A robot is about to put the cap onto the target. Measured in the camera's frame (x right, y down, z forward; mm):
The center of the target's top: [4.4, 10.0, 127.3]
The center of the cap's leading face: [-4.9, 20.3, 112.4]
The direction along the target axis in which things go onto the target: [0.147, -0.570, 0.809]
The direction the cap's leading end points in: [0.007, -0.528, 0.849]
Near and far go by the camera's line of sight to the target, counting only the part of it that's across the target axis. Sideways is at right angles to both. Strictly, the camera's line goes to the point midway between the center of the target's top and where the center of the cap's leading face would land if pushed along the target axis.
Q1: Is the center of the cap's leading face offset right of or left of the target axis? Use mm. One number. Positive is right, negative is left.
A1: -6
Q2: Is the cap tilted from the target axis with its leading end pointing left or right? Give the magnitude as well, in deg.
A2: left, 7.4°
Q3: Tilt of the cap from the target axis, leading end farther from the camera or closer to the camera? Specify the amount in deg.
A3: farther, 4.6°
